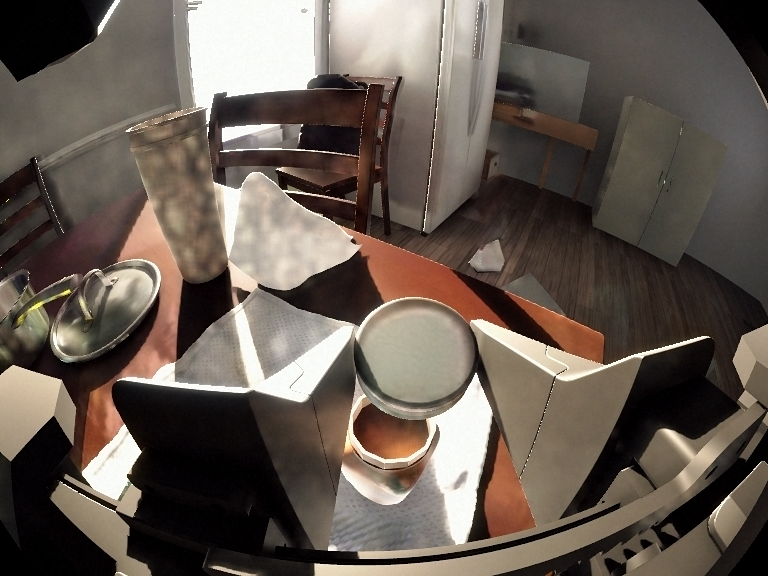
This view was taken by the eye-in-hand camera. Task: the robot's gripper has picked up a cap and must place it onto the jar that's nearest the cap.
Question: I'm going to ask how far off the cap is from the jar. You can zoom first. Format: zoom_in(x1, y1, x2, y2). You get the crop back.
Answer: zoom_in(320, 270, 550, 500)
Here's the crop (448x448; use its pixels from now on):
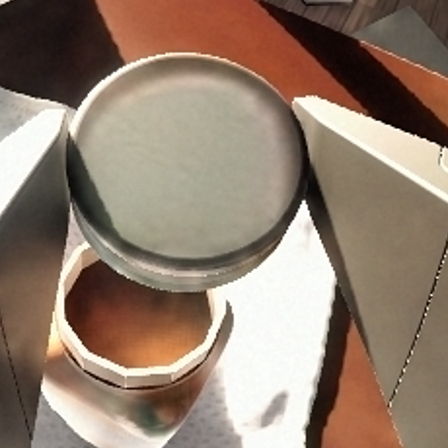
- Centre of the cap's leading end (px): (183, 182)
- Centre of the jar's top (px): (141, 296)
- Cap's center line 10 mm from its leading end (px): (188, 157)
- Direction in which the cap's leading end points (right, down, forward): [0.01, 0.63, 0.78]
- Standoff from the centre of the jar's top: 26.9 mm
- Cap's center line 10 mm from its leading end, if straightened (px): (190, 148)
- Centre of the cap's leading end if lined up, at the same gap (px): (151, 232)
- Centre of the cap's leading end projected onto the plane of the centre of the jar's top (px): (169, 251)
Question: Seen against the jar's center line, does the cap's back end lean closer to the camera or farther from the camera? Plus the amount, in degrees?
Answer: Closer, 11°
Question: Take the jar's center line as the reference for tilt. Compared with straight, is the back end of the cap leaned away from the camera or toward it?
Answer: Toward the camera
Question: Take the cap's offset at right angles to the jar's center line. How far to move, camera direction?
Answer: 11.9 mm toward the camera.
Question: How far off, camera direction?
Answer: 11.9 mm too far from the camera.
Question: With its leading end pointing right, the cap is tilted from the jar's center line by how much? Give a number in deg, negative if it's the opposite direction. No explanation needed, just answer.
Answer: +1
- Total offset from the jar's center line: 12.6 mm
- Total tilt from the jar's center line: 11°
